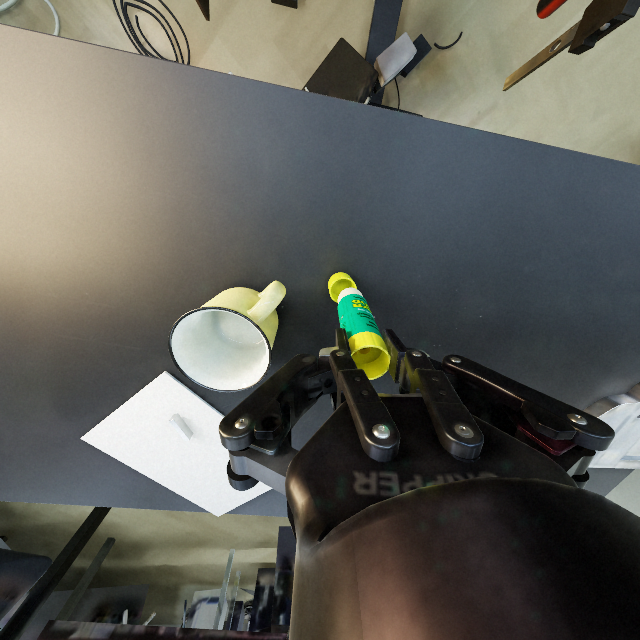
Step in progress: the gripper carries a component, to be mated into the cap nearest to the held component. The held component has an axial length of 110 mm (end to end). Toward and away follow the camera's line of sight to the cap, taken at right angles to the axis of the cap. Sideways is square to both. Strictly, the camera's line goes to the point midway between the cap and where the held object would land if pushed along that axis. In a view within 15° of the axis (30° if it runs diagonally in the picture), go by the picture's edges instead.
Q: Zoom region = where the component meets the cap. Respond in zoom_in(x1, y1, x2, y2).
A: zoom_in(320, 260, 430, 370)
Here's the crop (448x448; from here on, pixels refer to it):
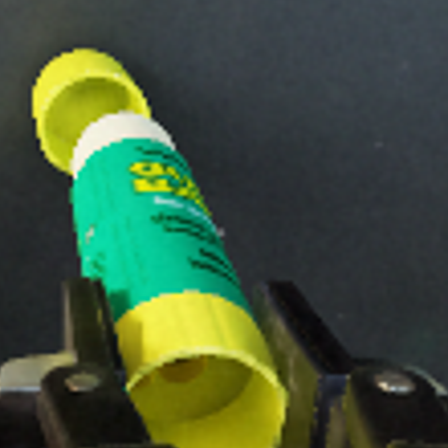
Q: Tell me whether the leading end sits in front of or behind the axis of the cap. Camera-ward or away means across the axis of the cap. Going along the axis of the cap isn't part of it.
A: Behind
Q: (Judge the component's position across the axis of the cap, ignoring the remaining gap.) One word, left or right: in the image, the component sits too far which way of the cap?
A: right
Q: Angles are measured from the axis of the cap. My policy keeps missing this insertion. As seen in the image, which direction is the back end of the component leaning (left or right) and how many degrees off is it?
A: Left, 4 degrees
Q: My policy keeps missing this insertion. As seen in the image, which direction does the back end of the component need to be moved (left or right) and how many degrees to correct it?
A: Right, 4 degrees
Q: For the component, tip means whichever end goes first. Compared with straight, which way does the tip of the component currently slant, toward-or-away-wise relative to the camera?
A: Toward the camera
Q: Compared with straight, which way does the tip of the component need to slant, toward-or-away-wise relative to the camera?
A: Away from the camera
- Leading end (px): (121, 155)
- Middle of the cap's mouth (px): (94, 126)
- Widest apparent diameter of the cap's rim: 101 px
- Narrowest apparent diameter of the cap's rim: 94 px
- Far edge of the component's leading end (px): (138, 193)
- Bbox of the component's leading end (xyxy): [75, 111, 167, 197]
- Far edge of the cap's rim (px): (113, 169)
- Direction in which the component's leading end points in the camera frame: [0.00, -0.48, 0.88]
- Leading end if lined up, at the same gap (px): (98, 137)
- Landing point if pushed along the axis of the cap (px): (115, 143)
